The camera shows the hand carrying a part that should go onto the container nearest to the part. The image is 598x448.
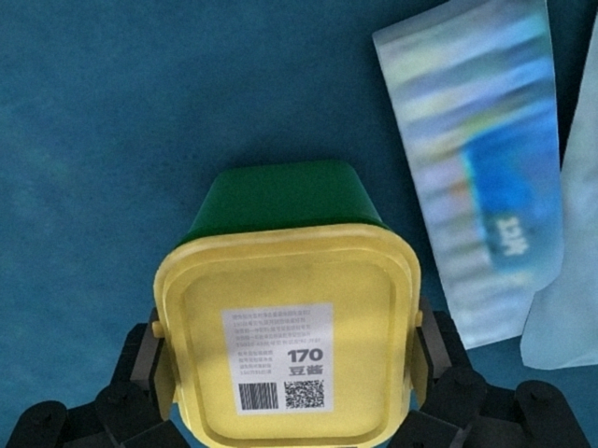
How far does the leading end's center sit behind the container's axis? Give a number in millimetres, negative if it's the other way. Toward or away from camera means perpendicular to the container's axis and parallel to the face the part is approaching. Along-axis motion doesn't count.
-5

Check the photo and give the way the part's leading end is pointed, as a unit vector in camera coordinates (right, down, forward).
[-0.03, -0.59, 0.80]

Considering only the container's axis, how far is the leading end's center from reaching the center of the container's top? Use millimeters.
11 mm

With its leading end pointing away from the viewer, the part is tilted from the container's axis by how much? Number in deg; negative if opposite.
-1

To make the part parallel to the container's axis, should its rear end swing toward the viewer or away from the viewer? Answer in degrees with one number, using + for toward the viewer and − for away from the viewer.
1

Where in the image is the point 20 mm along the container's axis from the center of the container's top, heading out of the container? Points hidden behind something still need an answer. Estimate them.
(289, 384)

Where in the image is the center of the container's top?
(288, 336)

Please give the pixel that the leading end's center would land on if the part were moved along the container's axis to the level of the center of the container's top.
(289, 326)

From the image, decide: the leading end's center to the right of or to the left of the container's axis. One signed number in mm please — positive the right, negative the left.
0

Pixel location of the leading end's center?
(289, 350)

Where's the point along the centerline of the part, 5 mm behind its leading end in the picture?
(290, 362)
